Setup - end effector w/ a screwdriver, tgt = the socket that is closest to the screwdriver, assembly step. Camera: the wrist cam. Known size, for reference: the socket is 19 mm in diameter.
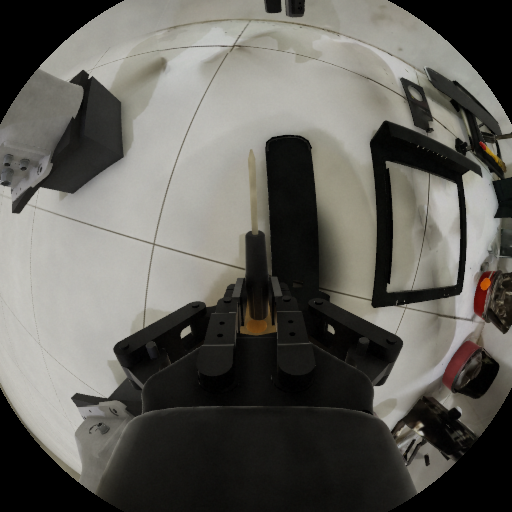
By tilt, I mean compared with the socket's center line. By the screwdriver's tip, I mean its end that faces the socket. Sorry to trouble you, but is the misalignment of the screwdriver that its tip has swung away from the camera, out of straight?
Yes
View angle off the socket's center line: 44°
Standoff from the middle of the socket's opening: 7.9 mm
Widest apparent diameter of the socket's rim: 21 px
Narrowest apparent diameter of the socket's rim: 15 px
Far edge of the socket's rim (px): (256, 318)
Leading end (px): (258, 314)
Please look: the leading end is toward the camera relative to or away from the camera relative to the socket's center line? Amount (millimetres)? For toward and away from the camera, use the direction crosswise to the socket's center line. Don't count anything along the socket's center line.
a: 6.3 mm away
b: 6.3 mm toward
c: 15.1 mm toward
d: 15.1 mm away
a
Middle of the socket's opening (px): (256, 325)
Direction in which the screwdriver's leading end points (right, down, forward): [0.04, 0.83, 0.55]
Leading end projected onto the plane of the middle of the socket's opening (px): (258, 320)
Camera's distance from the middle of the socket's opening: 18.4 cm
